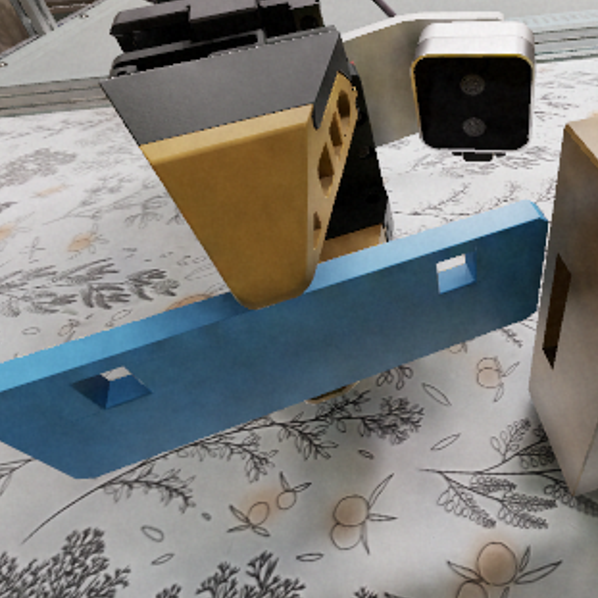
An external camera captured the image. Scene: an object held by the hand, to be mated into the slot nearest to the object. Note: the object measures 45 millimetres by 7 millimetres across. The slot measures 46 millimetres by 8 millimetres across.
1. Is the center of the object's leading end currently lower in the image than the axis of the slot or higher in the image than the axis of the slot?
higher
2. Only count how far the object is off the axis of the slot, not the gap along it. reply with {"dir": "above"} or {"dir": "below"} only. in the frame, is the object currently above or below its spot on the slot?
{"dir": "above"}
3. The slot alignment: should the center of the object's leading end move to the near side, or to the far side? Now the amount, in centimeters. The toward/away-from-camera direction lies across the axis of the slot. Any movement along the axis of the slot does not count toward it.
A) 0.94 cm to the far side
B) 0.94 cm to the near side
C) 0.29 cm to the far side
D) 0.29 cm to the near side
A
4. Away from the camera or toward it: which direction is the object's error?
Toward the camera.
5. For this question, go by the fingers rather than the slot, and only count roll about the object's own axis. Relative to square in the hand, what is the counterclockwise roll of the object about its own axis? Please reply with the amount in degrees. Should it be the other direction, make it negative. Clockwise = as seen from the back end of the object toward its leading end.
0
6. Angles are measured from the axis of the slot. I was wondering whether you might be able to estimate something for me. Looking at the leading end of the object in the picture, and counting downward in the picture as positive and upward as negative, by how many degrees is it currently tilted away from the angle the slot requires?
-5°
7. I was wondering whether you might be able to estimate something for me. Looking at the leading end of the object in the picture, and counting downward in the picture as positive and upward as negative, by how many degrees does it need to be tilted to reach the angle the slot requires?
+5°
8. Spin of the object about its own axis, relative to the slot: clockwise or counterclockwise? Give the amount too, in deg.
clockwise, 4°
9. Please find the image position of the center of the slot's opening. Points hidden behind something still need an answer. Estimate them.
(554, 316)
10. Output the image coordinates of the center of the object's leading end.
(537, 261)
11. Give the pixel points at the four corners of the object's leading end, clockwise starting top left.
(536, 198), (550, 218), (537, 313), (526, 294)
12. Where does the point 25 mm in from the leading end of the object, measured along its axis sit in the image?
(450, 290)
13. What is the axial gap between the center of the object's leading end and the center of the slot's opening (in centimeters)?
0.36 cm
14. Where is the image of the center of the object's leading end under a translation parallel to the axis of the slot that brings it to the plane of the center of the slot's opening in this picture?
(549, 258)
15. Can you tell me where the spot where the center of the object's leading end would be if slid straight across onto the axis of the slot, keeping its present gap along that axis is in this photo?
(543, 319)
